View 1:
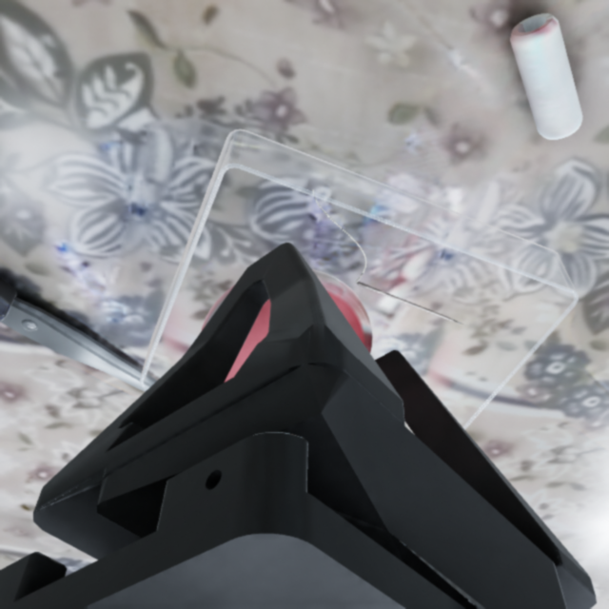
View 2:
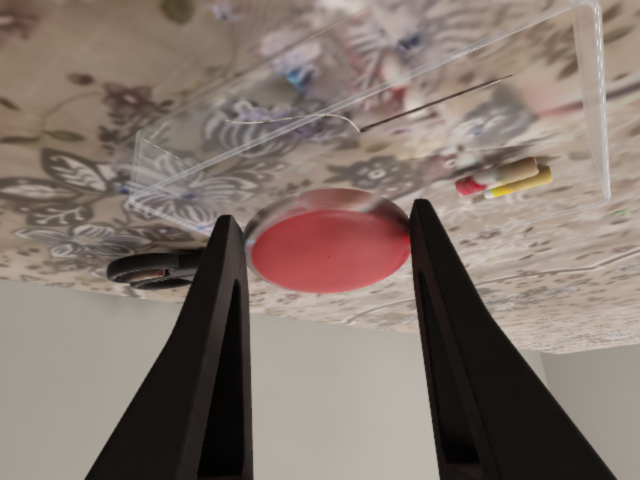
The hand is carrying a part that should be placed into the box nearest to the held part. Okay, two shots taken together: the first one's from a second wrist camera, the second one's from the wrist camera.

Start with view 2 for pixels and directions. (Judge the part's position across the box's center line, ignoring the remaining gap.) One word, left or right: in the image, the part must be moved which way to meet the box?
right
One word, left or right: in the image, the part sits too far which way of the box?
left
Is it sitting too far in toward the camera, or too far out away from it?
Too far out away from it
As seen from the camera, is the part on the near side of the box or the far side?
far
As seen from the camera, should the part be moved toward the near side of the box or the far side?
near
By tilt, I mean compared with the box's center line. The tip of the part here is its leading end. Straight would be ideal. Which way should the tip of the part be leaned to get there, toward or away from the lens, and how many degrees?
Toward the lens, 11.6°
